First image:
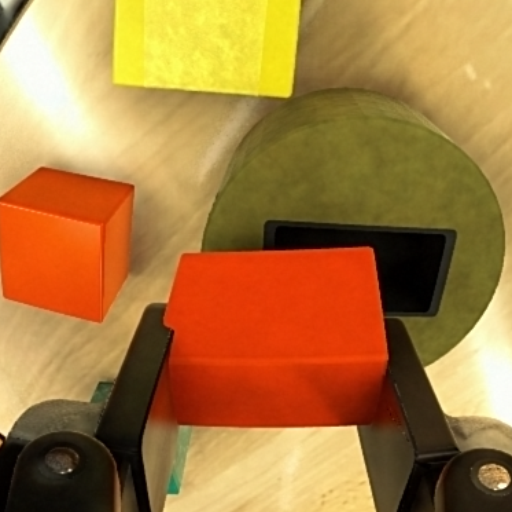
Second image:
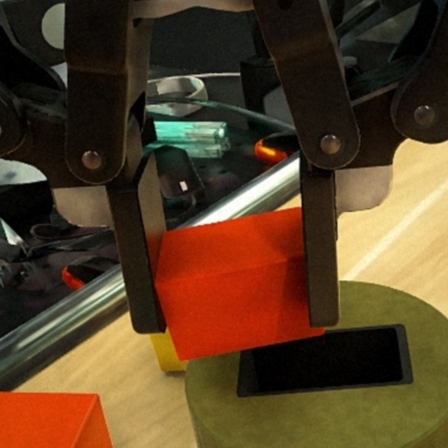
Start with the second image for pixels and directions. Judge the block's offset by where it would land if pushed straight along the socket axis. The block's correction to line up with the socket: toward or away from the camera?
Toward
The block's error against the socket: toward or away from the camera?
Away
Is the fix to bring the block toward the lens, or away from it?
Toward the lens, 5 mm.
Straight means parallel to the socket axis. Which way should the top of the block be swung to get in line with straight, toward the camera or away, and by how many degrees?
Away from the camera, 17.0°
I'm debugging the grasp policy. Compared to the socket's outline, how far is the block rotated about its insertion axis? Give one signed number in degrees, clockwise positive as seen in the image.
-7.2°
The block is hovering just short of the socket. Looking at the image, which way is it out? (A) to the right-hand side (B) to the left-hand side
B
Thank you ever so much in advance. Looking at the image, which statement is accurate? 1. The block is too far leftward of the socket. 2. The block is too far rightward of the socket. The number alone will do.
1
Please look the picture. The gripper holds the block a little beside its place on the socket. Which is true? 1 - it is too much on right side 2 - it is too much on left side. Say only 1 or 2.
2
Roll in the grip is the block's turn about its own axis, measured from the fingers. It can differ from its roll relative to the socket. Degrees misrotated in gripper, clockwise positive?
-8.6°
